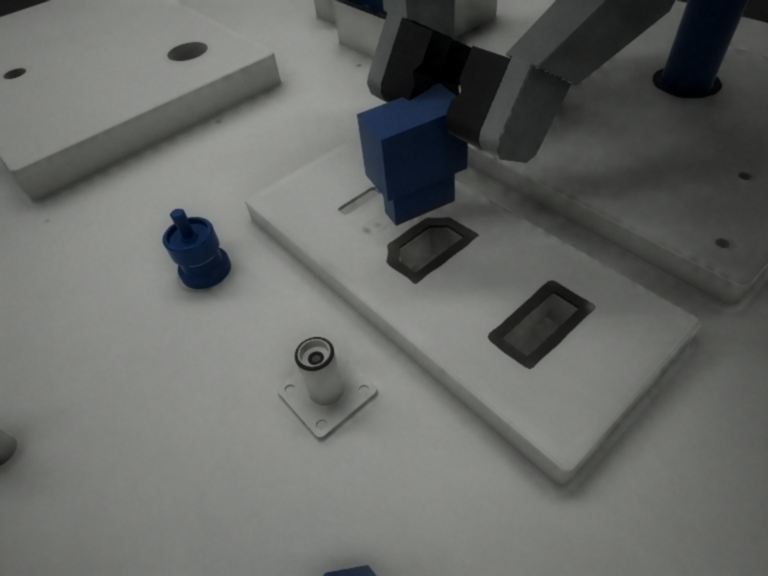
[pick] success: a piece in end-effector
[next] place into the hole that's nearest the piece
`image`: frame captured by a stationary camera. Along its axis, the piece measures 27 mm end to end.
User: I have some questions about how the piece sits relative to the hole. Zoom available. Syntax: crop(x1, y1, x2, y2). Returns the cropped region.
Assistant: crop(240, 70, 510, 340)
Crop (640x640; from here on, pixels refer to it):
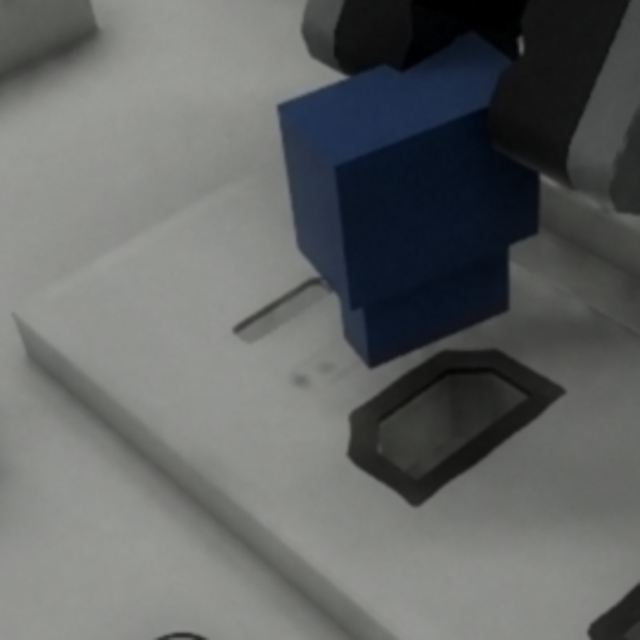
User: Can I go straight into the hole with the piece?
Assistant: Not yet. Move the piece 2.1 mm to the right and 3.5 mm nearer to the camera. Then slide it straight in.
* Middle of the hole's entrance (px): (444, 414)
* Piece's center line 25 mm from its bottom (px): (408, 112)
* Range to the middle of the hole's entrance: 13.9 cm
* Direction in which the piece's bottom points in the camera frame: [0.10, 0.64, 0.76]
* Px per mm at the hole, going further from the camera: 6.3
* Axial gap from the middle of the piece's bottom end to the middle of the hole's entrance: 11.1 mm
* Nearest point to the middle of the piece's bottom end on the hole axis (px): (442, 340)
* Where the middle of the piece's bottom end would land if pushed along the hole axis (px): (425, 393)
